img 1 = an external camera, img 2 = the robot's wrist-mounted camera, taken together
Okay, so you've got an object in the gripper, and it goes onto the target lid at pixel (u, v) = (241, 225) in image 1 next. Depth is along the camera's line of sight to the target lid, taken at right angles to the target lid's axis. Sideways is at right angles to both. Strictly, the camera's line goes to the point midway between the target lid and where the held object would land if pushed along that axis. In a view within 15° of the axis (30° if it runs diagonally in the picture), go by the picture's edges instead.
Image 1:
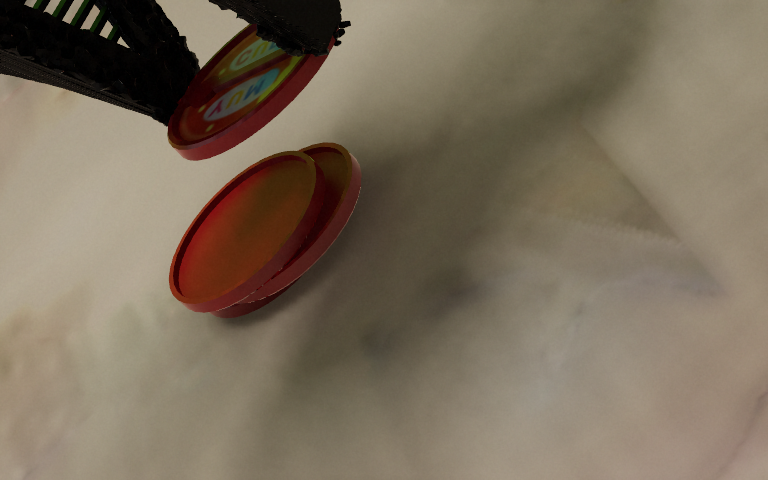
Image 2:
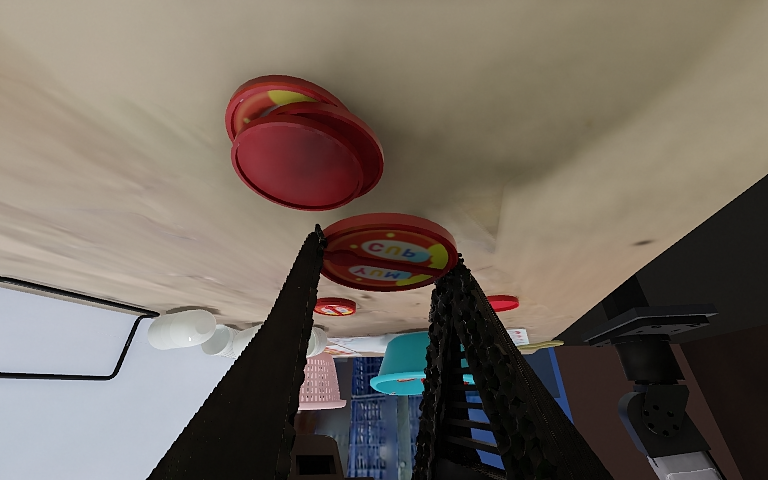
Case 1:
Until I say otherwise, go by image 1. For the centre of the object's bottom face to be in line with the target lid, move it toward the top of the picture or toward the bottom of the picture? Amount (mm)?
down, 28.1 mm
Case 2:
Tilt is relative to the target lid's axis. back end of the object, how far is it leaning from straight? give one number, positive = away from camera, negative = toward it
+3°
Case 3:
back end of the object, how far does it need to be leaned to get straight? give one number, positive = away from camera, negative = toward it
-3°
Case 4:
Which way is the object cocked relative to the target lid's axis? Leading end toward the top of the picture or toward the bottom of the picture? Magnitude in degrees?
down, 2 deg
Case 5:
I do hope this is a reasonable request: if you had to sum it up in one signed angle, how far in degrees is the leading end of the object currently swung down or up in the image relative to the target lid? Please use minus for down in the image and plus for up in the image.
-2°
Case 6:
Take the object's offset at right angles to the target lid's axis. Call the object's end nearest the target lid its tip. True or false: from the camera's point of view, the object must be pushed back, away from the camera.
True
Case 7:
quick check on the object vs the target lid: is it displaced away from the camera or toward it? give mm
toward the camera, 19.5 mm
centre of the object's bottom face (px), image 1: (257, 82)
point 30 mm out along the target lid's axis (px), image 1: (160, 150)
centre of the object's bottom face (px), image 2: (384, 255)
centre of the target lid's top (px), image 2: (300, 175)
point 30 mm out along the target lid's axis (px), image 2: (287, 242)
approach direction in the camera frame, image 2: [0.01, -0.88, 0.47]
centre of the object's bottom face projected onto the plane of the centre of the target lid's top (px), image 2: (385, 183)
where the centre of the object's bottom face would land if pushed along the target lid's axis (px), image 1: (343, 169)
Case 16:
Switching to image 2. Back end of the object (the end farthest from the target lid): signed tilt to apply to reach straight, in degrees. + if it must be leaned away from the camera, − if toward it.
3°
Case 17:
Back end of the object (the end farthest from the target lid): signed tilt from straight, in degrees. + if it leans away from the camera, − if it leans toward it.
-3°
